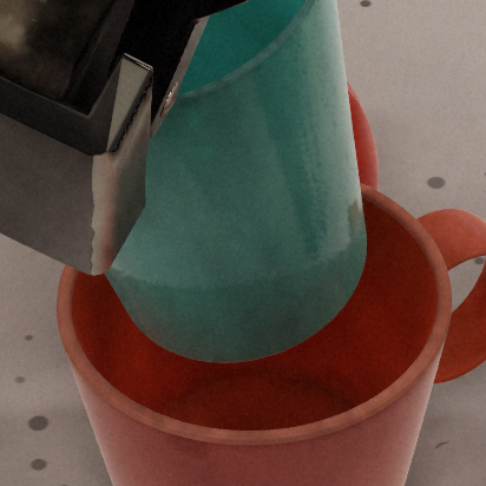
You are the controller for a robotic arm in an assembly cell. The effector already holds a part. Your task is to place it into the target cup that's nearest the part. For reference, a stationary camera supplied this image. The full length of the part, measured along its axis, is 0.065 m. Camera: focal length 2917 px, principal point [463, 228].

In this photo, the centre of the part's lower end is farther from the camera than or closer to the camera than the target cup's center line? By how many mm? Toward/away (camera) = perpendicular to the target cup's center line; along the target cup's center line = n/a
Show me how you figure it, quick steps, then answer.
Lower end at [244, 263], target cup at [254, 293]
Gap along the axis ≈ 4.0 mm
Pushed straight in, it lands at [244, 282]
Its miss has a component of 11.3 px farther from the camera
Scale that way ≈ 4.77 px/mm
Offset = 11.3 / 4.77 = 2.4 mm
So: farther, 2.4 mm
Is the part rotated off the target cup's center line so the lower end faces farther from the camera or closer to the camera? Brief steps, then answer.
Lower end at [244, 263]
30 mm back along its center line: [200, 135]
If it were straight, that would be at [238, 109]
The difference has a component of 20.1 px closer to the camera
At about 4.76 px/mm, that's 20.1 / 4.76 = 4.2 mm
Its back end leans asin(4.2 / 30) = 8° that way, so its lower end points farther from the camera
So: farther
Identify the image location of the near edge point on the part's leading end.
[250, 365]
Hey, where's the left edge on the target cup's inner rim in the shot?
[69, 299]
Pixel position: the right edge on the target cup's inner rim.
[438, 286]
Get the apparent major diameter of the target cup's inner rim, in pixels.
367 px
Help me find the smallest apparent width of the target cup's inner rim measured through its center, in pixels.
257 px
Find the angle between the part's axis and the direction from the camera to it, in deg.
39°
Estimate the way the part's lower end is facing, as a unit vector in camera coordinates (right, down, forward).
[0.14, 0.60, 0.79]
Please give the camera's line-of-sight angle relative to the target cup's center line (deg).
45°
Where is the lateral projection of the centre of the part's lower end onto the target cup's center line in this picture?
[254, 274]
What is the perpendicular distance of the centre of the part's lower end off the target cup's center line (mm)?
2.7 mm
